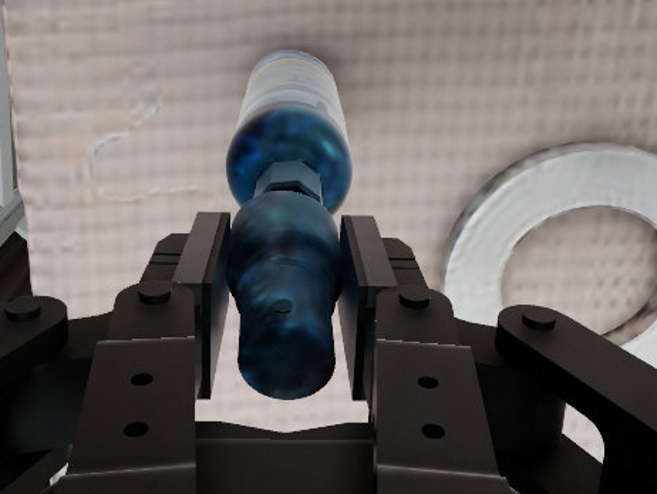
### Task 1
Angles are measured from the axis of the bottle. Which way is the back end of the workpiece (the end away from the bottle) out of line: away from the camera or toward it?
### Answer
Away from the camera
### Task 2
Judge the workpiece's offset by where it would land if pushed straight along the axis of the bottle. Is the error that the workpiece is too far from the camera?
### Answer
No
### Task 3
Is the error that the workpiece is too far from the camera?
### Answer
No
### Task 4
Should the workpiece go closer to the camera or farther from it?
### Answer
Farther
